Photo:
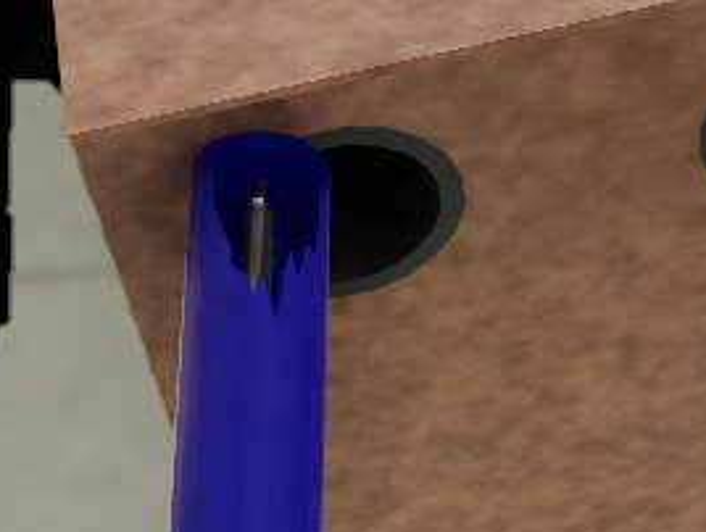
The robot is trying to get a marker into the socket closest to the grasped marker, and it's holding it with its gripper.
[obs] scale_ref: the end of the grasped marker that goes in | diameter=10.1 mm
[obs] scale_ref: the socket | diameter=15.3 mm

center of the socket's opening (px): x=340, y=217
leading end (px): x=260, y=174
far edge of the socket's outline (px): x=350, y=281
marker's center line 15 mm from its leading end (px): x=253, y=342
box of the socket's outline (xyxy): [239, 145, 441, 283]
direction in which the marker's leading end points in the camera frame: [0.05, -0.88, 0.47]
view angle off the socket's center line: 49 degrees

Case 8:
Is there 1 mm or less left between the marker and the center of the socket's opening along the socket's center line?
yes
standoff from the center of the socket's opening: 0.09 cm
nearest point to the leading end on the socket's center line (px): x=342, y=226
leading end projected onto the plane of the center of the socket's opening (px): x=259, y=165

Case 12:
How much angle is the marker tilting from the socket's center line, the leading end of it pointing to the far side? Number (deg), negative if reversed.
-1

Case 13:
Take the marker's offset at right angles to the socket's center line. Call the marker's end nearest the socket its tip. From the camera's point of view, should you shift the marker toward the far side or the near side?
The far side

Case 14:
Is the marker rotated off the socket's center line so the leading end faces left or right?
right
